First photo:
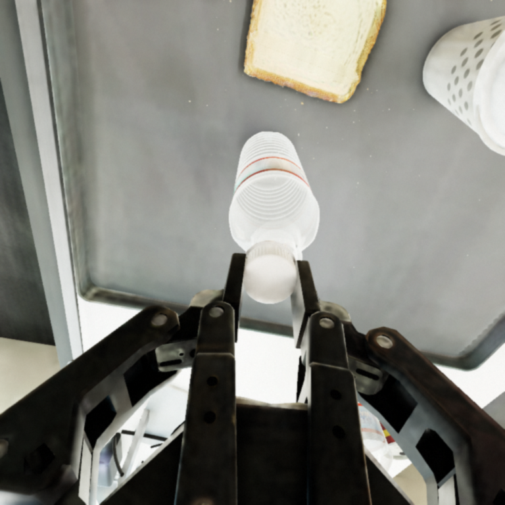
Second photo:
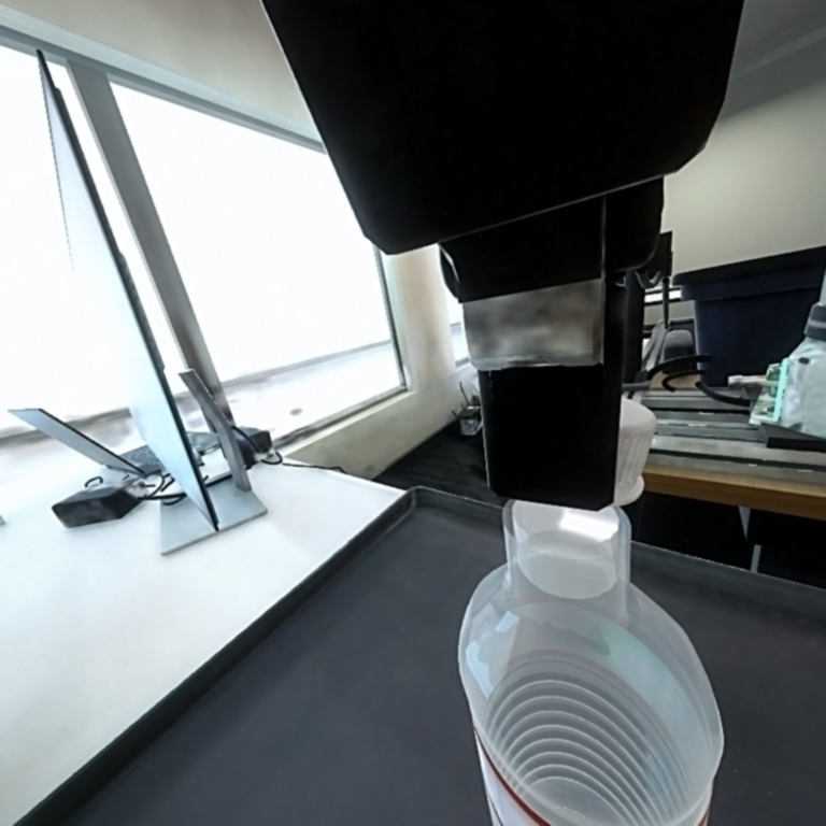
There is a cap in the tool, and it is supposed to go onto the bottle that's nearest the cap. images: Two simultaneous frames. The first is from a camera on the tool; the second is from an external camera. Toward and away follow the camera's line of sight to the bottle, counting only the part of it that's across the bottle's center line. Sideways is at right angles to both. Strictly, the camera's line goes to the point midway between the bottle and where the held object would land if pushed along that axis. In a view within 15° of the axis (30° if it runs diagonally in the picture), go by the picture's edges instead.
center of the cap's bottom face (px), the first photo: (268, 265)
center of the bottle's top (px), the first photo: (276, 259)
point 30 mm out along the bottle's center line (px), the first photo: (279, 298)
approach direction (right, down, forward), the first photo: [0.03, -0.55, 0.83]
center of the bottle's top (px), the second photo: (561, 511)
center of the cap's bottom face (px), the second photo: (570, 470)
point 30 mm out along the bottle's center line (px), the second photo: (555, 386)
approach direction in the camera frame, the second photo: [0.18, 0.94, 0.29]
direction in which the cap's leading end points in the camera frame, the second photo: [0.00, 0.93, 0.38]
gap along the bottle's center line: 8.4 mm
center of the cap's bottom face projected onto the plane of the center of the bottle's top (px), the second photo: (572, 501)
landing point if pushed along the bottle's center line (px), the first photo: (268, 256)
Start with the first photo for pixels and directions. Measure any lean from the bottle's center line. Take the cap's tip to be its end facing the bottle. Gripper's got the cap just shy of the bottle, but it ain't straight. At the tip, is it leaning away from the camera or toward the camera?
Away
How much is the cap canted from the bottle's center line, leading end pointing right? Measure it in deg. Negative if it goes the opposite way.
-1
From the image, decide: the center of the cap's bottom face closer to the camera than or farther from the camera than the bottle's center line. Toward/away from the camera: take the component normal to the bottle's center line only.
closer
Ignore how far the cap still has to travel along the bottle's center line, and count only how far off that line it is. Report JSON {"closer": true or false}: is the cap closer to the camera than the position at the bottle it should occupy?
{"closer": true}
